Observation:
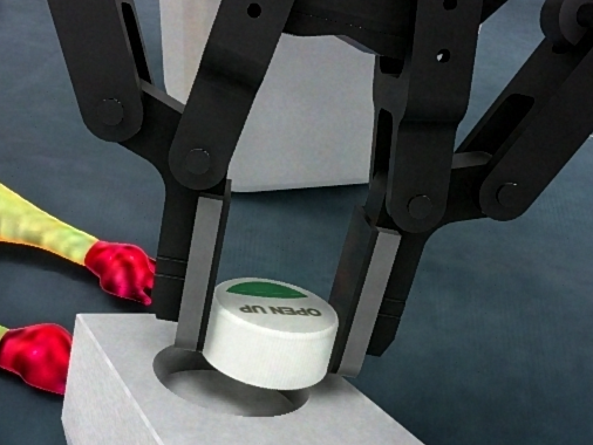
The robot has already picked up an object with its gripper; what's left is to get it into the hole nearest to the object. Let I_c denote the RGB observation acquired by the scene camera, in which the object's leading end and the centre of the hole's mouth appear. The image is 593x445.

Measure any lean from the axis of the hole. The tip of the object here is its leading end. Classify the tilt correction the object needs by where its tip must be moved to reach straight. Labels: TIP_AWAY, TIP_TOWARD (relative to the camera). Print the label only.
TIP_TOWARD
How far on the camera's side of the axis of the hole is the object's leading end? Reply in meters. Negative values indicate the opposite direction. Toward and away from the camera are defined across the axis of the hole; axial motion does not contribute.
-0.0085
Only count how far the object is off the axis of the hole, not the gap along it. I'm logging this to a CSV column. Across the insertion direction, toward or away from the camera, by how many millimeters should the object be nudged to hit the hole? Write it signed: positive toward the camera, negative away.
8.5
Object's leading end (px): [263, 354]
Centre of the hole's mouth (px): [232, 374]
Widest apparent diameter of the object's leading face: 130 px
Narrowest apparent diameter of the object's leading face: 61 px
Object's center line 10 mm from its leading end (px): [272, 318]
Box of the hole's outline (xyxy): [153, 340, 309, 417]
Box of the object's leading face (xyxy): [200, 323, 326, 390]
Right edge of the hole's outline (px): [309, 392]
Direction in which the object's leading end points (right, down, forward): [-0.22, 0.91, 0.35]
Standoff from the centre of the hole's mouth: 0.0031 m
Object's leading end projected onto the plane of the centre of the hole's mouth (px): [261, 365]
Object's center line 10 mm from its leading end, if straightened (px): [272, 316]
